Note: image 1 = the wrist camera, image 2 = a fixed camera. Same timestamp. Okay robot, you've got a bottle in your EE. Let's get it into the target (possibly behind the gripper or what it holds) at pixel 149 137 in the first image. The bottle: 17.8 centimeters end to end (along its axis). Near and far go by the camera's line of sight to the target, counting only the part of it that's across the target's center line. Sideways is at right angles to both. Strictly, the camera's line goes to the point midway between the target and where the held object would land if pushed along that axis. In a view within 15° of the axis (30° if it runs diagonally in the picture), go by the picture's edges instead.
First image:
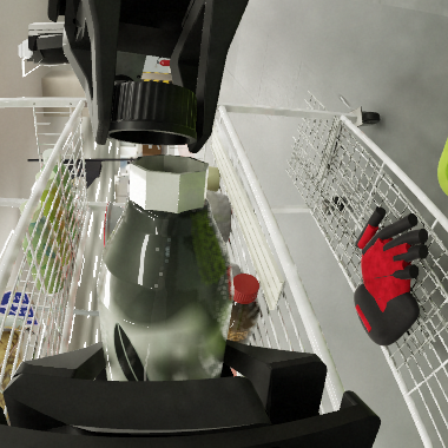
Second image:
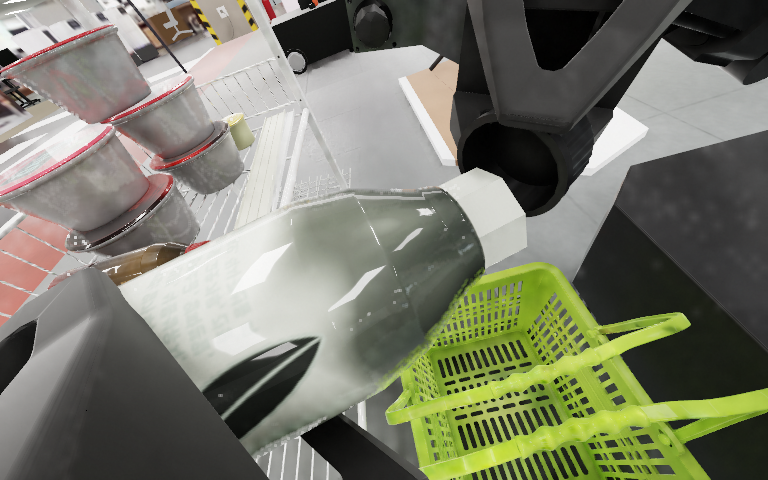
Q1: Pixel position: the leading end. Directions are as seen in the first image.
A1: (170, 163)
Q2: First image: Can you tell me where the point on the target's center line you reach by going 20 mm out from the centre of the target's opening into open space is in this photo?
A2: (146, 196)
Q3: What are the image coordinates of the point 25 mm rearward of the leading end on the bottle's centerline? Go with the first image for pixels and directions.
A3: (167, 230)
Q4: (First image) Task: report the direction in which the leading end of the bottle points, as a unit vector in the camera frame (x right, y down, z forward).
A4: [0.07, -0.97, -0.25]
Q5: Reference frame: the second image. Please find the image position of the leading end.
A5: (493, 211)
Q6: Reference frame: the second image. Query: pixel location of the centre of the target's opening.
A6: (504, 170)
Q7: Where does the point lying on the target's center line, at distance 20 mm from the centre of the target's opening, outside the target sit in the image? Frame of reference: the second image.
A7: (459, 213)
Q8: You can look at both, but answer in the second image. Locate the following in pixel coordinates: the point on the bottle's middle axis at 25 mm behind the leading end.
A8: (416, 251)
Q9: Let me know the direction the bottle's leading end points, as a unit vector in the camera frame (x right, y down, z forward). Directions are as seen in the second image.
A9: [0.89, -0.45, 0.06]
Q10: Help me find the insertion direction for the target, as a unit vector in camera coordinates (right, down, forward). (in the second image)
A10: [0.72, -0.63, 0.30]
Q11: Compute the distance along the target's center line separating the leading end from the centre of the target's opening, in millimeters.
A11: 9
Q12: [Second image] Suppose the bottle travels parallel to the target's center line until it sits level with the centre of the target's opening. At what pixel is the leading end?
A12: (511, 194)
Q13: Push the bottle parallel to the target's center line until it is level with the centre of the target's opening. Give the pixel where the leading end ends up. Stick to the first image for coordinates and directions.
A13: (171, 137)
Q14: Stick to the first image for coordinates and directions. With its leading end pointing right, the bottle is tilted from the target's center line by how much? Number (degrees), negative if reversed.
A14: 0
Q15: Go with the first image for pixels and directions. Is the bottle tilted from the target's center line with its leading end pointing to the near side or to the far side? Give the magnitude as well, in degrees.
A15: 20 degrees to the near side
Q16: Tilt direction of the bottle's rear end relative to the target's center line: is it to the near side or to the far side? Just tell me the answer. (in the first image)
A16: Far side
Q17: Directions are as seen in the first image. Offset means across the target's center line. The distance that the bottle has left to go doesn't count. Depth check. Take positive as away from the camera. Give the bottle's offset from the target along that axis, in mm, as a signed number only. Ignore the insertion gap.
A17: -3
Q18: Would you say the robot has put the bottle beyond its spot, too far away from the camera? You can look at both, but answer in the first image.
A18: No
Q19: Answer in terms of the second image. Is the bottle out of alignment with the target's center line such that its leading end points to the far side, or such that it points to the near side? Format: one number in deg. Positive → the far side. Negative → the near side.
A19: -11
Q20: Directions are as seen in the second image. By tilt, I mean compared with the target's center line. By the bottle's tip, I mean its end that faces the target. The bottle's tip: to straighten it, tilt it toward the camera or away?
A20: Away, by 11°.
